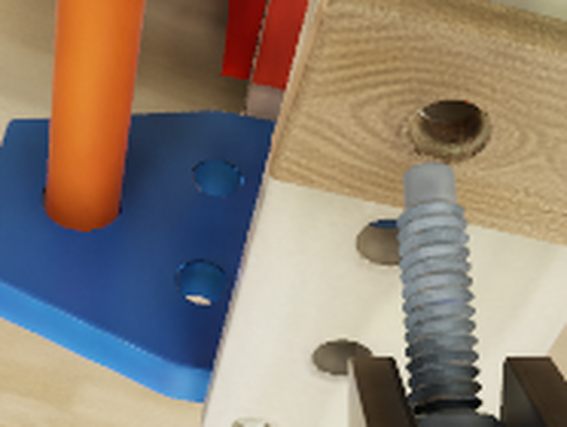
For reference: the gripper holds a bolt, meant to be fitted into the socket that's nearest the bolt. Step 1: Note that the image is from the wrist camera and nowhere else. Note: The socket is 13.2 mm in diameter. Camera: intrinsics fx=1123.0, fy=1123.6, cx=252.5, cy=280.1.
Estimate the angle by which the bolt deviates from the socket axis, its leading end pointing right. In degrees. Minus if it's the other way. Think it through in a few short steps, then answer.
Leading end at (428, 172)
30 mm back along its center line: (441, 348)
If it were straight, that would be at (433, 316)
The difference has a component of 6.3 px right
At about 6.78 px/mm, that's 6.3 / 6.78 = 0.9 mm
Its rear end leans asin(0.9 / 30) = 2° that way, so its leading end points left
Answer: -2
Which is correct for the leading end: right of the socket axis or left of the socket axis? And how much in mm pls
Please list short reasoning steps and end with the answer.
Leading end at (428, 172), socket at (449, 132)
Gap along the axis ≈ 9.0 mm
Pushed straight in, it lands at (427, 134)
Its miss has a component of 22.3 px left
Scale that way ≈ 6.05 px/mm
Offset = 22.3 / 6.05 = 3.7 mm
Answer: left, 3.7 mm
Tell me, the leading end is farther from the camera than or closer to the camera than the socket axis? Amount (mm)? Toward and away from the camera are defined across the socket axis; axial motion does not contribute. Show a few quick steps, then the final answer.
Leading end at (428, 172), socket at (449, 132)
Gap along the axis ≈ 9.0 mm
Pushed straight in, it lands at (427, 134)
Its miss has a component of 1.1 px farther from the camera
Scale that way ≈ 4.46 px/mm
Offset = 1.1 / 4.46 = 0.2 mm
Answer: farther, 0.2 mm
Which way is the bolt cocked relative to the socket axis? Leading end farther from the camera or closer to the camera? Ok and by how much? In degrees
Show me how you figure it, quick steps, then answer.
Leading end at (428, 172)
30 mm back along its center line: (441, 348)
If it were straight, that would be at (433, 316)
The difference has a component of 42.8 px farther from the camera
At about 4.12 px/mm, that's 42.8 / 4.12 = 10.4 mm
Its rear end leans asin(10.4 / 30) = 20° that way, so its leading end points closer to the camera
Answer: closer, 20 degrees
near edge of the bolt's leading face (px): (427, 160)
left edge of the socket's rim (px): (409, 134)
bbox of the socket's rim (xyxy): [409, 101, 489, 161]
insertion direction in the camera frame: [0.08, -0.76, 0.65]
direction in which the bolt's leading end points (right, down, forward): [-0.01, -0.94, 0.35]
